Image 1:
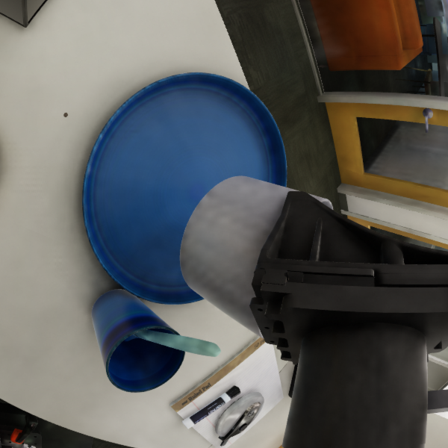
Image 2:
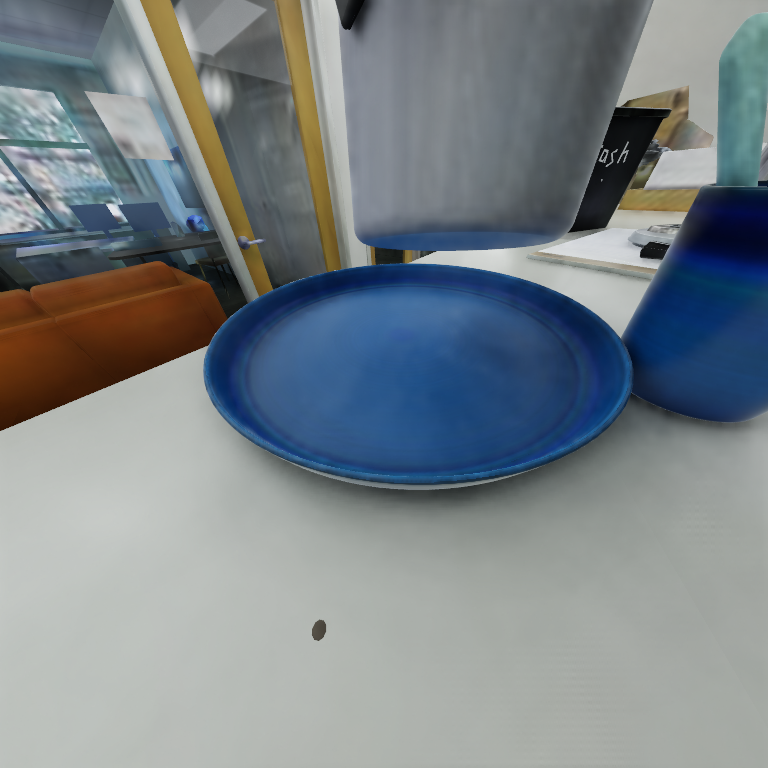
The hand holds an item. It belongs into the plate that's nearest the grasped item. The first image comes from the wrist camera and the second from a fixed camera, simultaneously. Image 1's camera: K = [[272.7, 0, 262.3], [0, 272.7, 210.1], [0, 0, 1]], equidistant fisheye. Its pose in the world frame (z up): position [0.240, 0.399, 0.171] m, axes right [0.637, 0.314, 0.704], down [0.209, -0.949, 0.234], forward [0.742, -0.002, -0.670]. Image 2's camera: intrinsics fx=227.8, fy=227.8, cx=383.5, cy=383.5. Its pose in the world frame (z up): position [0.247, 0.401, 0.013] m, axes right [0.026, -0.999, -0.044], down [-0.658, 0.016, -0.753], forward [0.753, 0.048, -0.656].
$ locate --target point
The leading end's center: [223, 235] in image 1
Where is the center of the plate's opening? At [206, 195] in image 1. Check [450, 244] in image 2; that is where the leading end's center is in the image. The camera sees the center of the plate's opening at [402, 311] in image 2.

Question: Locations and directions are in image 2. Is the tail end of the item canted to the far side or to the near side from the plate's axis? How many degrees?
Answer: far side, 15 degrees
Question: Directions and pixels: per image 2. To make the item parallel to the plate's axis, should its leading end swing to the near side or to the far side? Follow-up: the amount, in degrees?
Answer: far side, 15 degrees
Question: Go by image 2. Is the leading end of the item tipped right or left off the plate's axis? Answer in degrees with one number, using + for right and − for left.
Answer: -1
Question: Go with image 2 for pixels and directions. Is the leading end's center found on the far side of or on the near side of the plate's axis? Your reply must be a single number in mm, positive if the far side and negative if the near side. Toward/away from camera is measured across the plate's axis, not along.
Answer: 8.5
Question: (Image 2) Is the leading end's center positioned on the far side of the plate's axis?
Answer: yes
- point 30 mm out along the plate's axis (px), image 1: [223, 202]
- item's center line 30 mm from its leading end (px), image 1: [250, 247]
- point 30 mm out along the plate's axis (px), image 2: [403, 264]
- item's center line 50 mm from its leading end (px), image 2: [465, 127]
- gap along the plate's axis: 38.3 mm
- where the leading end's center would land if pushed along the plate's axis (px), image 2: [442, 307]
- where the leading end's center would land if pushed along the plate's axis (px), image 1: [201, 223]
